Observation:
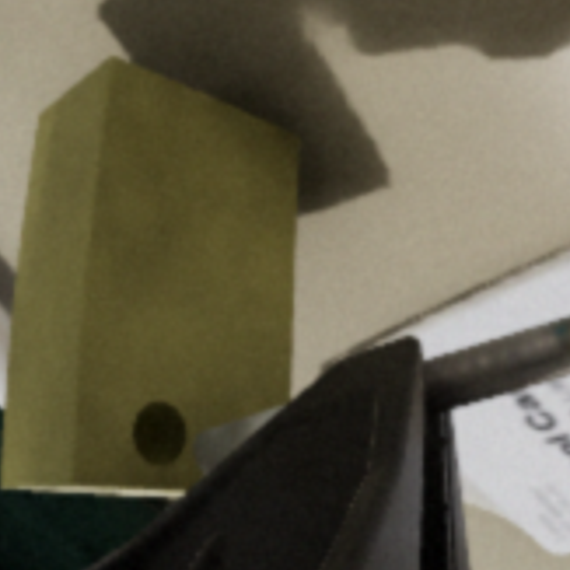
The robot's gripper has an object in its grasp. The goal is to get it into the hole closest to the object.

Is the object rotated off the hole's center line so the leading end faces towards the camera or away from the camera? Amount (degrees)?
towards, 18.0°
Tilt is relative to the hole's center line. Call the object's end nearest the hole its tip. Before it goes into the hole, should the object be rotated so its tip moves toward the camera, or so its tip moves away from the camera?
It should be rotated so its tip moves away from the camera.
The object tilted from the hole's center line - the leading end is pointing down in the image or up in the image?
down
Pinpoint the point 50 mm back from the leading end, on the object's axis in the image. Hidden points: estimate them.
(530, 357)
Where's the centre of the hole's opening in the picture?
(160, 433)
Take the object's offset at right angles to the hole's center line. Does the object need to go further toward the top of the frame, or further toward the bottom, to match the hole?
Further toward the top
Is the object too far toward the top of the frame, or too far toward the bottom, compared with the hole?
Too far toward the bottom
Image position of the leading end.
(208, 454)
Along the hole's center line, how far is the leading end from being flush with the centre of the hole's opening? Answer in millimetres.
9.8 mm
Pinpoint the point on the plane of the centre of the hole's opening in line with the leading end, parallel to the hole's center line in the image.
(170, 457)
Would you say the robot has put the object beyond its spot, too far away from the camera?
Yes
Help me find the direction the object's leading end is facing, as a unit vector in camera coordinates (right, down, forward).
[-0.88, 0.25, 0.40]
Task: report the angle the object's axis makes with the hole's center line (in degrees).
20.5°
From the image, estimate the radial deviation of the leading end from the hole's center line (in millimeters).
4.2 mm
